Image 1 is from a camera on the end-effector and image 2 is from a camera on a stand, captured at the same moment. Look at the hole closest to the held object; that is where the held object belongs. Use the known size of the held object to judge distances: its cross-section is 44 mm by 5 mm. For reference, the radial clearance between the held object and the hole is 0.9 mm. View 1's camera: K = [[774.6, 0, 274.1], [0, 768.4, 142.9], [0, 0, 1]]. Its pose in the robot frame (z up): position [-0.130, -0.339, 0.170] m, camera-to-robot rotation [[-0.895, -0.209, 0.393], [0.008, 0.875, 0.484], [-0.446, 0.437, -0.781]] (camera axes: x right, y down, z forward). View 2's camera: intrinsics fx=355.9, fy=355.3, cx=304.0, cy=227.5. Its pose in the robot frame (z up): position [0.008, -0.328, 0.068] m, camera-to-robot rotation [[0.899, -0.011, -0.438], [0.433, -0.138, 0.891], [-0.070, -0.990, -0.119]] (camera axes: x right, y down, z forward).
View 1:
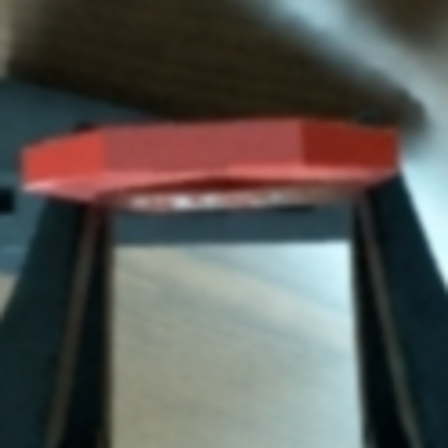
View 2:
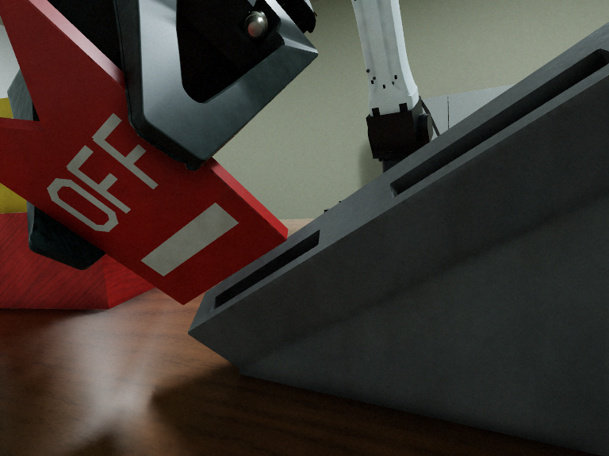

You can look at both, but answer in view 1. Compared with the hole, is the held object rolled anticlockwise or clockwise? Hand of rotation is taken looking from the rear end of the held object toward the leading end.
anticlockwise
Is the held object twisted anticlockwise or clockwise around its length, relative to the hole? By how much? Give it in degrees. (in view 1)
2° anticlockwise
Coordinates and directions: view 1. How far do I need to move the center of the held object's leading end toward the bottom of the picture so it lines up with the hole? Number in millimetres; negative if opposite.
0.6
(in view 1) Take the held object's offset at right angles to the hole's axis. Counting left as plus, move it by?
5.4 mm
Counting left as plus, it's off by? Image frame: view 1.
-5.4 mm
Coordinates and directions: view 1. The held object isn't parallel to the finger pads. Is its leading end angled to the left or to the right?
right
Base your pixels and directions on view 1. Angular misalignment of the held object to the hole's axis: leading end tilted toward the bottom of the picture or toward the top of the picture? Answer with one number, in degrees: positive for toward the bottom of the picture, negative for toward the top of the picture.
3
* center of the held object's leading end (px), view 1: (238, 196)
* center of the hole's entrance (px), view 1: (215, 198)
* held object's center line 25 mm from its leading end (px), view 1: (233, 189)
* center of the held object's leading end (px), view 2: (232, 270)
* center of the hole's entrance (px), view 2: (260, 273)
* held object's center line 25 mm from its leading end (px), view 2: (163, 215)
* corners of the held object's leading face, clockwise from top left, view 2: (187, 294), (289, 229), (287, 240), (183, 306)
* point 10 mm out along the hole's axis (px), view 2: (235, 253)
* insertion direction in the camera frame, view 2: [0.67, 0.64, 0.38]
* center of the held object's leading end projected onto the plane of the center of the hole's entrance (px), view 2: (248, 282)
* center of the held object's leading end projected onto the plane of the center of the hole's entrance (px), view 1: (238, 196)
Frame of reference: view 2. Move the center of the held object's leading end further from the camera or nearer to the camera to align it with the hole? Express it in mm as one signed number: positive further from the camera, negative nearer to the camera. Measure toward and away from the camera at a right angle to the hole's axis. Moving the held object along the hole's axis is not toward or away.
-3.2
